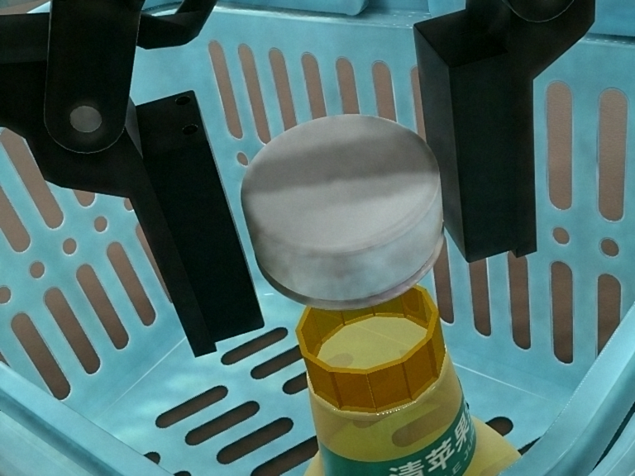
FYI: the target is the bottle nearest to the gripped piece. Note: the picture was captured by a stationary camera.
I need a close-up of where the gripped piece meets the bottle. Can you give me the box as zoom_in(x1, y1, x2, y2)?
zoom_in(160, 136, 500, 476)
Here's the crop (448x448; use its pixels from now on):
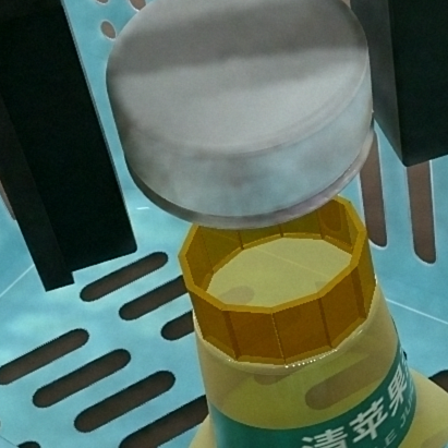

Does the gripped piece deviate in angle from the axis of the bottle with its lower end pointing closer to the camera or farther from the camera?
farther

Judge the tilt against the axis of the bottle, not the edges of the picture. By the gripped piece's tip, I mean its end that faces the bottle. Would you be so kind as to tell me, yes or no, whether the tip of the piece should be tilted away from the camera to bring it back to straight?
No

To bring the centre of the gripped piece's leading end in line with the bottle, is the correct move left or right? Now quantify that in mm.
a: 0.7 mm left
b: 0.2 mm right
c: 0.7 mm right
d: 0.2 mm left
a

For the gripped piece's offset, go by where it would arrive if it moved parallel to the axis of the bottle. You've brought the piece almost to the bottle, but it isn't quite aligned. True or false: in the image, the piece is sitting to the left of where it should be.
False

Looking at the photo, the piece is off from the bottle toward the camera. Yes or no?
Yes

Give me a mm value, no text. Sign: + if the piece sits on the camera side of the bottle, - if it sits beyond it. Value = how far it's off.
4.2

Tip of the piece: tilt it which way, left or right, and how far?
3° to the right

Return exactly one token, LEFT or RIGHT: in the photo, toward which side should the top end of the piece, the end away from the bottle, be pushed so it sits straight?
LEFT

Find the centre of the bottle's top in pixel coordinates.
[270, 243]

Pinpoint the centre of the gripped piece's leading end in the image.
[247, 130]

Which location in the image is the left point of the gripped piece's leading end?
[124, 157]

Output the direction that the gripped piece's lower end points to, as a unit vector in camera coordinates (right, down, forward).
[0.14, 0.67, 0.73]

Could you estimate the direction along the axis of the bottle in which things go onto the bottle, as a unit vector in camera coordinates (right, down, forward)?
[0.22, 0.79, 0.57]

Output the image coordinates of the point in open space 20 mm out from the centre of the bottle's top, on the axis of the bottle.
[248, 153]

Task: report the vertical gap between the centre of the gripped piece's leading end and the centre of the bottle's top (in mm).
27.4 mm

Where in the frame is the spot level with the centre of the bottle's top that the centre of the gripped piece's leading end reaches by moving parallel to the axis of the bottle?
[279, 258]

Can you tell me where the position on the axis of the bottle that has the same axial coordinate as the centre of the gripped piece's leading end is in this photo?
[239, 117]

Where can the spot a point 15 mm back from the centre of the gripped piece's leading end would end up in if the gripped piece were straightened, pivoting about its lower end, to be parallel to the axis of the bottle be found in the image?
[227, 50]

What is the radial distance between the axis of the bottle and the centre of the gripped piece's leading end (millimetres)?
4.2 mm
